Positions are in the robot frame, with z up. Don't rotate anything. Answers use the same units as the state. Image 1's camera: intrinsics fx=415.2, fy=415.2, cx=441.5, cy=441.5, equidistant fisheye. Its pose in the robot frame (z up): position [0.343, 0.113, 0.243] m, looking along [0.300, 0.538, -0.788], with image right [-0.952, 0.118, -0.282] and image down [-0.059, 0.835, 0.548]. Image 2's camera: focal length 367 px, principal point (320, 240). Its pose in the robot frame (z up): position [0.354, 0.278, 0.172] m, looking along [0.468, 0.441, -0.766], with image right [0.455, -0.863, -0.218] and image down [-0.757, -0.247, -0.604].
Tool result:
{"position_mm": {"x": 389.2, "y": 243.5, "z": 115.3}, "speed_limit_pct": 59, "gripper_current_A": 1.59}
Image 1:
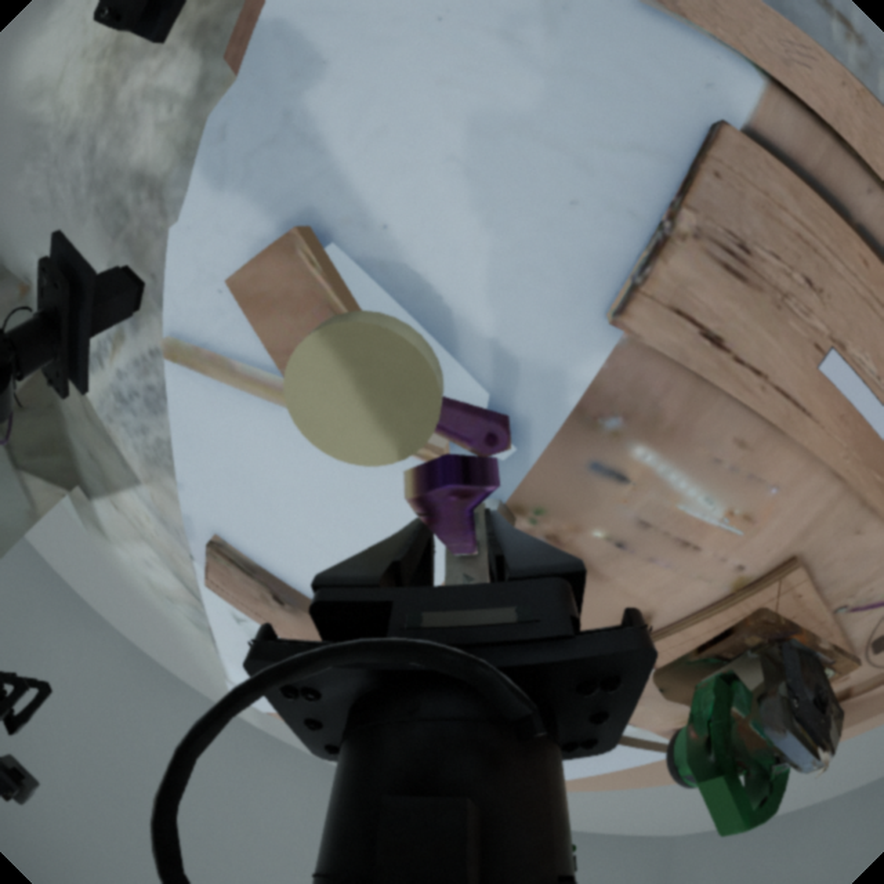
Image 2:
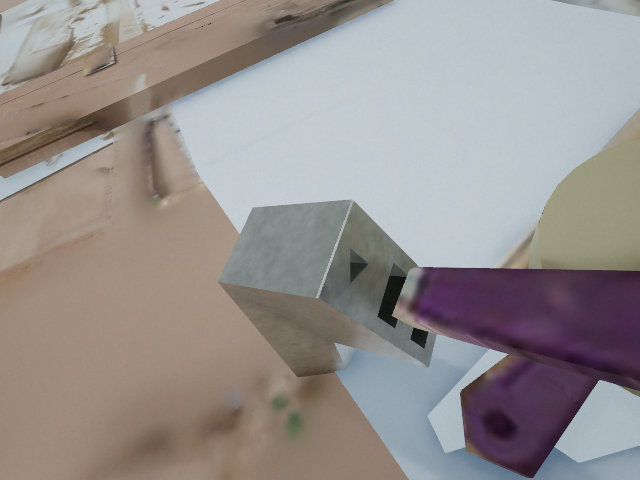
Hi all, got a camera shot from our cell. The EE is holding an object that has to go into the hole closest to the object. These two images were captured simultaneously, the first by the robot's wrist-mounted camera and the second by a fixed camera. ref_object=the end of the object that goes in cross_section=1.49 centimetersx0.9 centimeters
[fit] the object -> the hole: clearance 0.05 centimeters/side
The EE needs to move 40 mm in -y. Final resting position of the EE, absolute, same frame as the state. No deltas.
{"x": 389.2, "y": 203.5, "z": 115.3}

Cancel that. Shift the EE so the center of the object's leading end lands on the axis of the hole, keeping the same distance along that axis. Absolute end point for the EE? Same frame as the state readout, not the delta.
{"x": 389.8, "y": 243.0, "z": 114.0}

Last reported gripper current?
1.59 A
